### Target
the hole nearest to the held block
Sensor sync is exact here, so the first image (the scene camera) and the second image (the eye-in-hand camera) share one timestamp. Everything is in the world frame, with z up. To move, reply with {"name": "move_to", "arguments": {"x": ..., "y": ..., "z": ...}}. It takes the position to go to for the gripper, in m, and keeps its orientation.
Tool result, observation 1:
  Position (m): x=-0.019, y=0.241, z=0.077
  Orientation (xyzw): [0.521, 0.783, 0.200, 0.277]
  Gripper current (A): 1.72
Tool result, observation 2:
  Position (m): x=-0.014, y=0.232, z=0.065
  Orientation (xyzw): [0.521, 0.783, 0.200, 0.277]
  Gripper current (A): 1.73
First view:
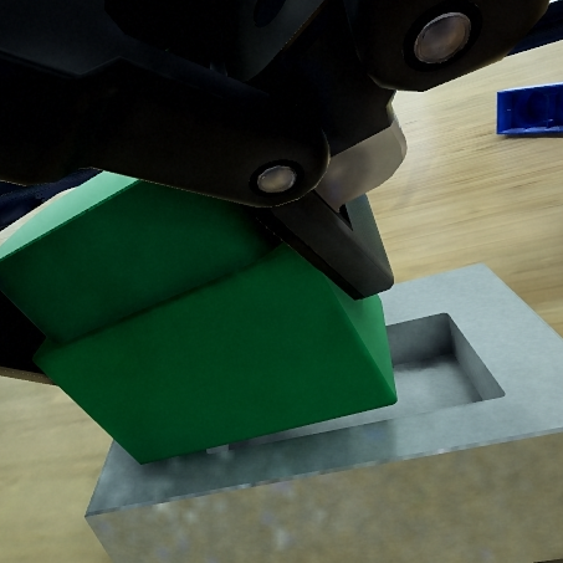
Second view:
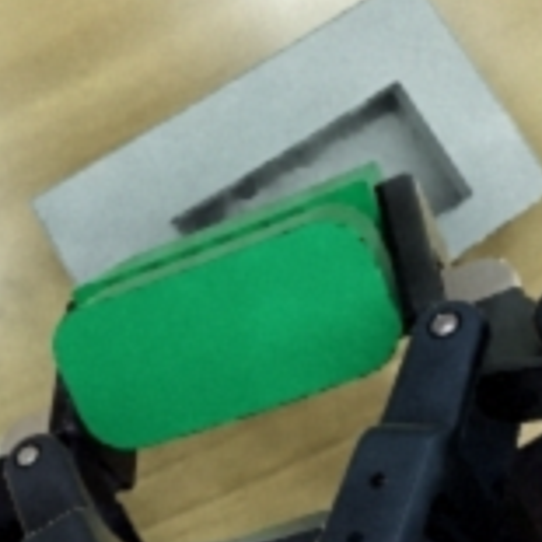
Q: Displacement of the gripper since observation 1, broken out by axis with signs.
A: x=0.005, y=-0.009, z=-0.012
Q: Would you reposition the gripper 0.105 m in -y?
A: {"name": "move_to", "arguments": {"x": -0.014, "y": 0.127, "z": 0.065}}
